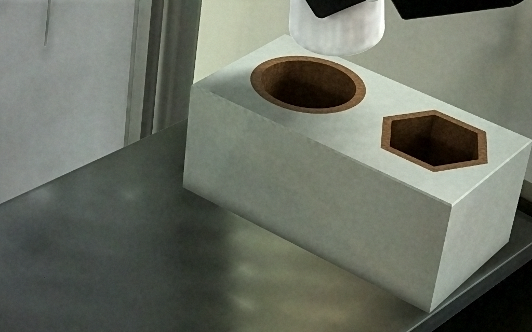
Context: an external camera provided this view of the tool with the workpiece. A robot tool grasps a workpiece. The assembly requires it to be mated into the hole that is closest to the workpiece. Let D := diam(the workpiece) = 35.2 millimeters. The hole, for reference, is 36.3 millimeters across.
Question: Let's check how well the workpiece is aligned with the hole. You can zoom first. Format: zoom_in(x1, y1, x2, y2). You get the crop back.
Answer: zoom_in(230, 0, 460, 230)
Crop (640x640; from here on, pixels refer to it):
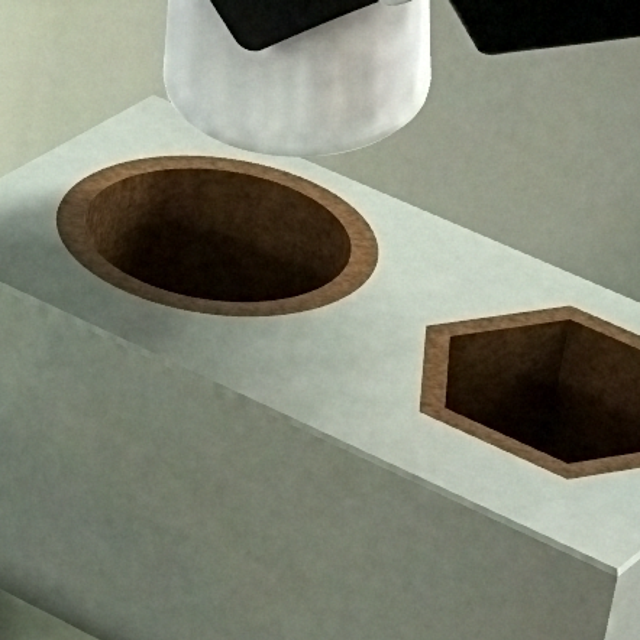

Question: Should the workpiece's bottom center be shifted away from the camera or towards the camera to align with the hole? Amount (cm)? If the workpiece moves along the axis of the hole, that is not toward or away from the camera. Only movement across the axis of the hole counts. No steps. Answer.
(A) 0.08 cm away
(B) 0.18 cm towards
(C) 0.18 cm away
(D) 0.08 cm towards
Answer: B

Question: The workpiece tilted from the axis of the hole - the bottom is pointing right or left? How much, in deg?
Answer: 6° right

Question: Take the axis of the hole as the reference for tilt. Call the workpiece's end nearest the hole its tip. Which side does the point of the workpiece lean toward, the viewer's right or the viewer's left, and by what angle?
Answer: The viewer's right, 6°

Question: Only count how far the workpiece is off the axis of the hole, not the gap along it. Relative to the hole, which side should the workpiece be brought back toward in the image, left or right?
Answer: Left

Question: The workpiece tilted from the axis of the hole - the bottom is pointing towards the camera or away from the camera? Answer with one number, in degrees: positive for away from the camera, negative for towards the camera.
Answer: 6

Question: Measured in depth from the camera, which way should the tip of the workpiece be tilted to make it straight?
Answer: Toward the camera

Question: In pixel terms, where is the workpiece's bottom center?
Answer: x=296, y=90

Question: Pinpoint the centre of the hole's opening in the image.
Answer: x=217, y=233

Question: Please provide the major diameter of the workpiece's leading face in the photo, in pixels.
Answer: 263

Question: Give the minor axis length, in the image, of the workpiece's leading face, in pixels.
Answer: 142

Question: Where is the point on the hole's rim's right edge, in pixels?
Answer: x=351, y=251

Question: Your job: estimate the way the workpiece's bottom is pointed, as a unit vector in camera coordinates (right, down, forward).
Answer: [0.01, 0.78, 0.62]

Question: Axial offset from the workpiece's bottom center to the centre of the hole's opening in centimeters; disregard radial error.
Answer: 2.20 cm

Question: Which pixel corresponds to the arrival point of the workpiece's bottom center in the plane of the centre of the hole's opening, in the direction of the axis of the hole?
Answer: x=275, y=234
